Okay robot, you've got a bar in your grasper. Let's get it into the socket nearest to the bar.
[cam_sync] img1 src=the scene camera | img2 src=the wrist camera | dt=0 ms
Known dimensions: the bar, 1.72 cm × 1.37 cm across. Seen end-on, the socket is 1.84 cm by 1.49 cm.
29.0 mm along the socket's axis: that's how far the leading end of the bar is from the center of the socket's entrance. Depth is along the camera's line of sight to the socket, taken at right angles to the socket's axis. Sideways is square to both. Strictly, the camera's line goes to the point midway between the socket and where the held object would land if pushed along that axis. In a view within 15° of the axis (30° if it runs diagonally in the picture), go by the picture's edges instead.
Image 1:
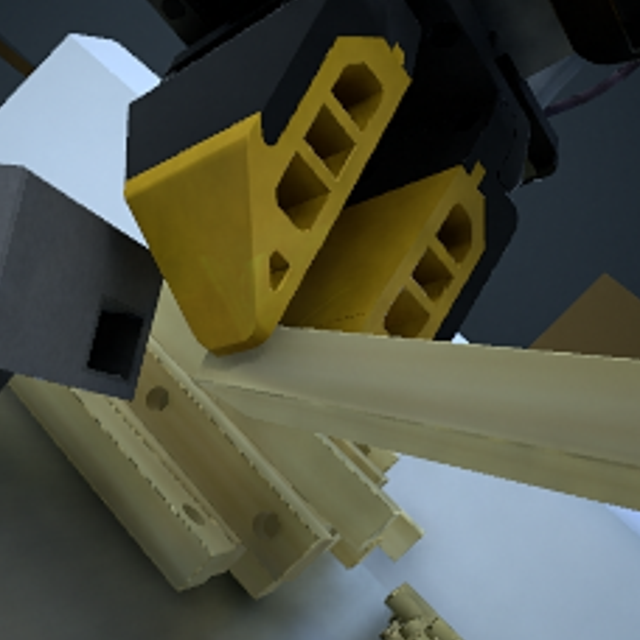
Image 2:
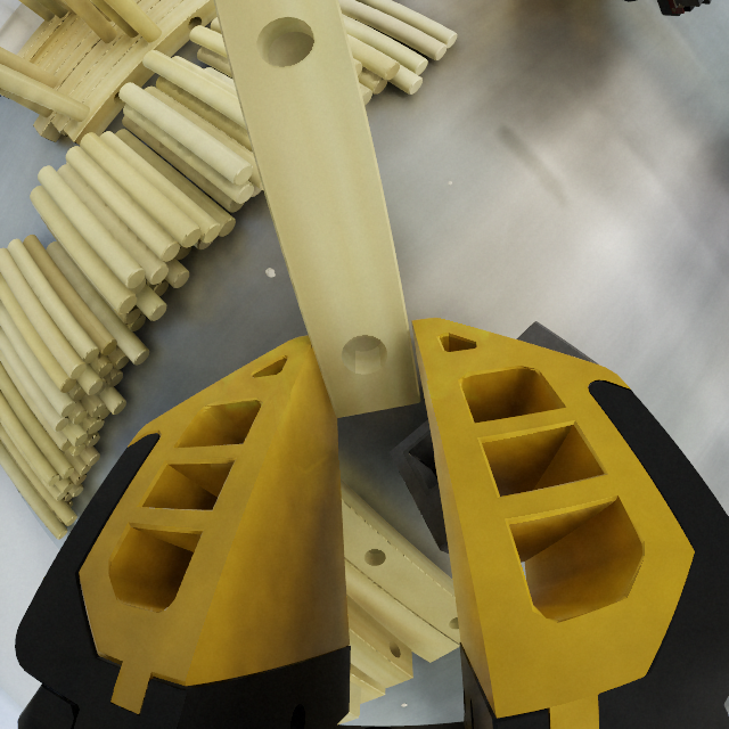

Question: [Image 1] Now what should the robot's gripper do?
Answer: Swing the bar's back end 28° away from the camera, pivoting on its leading end. Roll it 15° counterclockwise, as seen from its back end. Shift the bar 0.6 mm up in the image. Then push it straight in.
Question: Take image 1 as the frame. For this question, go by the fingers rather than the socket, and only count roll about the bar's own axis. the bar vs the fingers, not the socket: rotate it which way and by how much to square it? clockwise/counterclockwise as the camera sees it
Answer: clockwise, 4°
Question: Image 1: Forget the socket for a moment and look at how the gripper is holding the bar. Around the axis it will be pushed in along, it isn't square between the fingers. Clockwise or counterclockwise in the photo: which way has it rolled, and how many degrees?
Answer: counterclockwise, 4 degrees
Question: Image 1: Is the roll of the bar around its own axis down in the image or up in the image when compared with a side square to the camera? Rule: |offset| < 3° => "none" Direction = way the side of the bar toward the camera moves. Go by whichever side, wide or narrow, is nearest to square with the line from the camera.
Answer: up
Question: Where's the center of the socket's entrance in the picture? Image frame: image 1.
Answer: (116, 341)
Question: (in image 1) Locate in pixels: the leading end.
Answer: (234, 369)
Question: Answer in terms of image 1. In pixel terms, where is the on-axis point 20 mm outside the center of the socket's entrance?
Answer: (196, 358)
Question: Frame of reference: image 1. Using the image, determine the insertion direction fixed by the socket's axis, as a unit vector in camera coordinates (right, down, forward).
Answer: [-0.89, -0.21, 0.41]
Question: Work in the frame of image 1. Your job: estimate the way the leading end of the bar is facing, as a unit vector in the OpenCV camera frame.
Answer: [-0.60, -0.13, 0.79]
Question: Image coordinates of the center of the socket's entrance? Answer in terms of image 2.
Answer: (444, 448)
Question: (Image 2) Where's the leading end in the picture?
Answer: (376, 390)
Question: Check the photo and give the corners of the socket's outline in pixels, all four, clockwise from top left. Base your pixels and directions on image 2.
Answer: (407, 451), (458, 408), (486, 443), (429, 490)
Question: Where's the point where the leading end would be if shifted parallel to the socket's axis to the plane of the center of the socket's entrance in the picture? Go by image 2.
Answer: (442, 447)
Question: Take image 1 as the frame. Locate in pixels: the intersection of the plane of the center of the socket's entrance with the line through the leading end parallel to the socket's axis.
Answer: (116, 344)
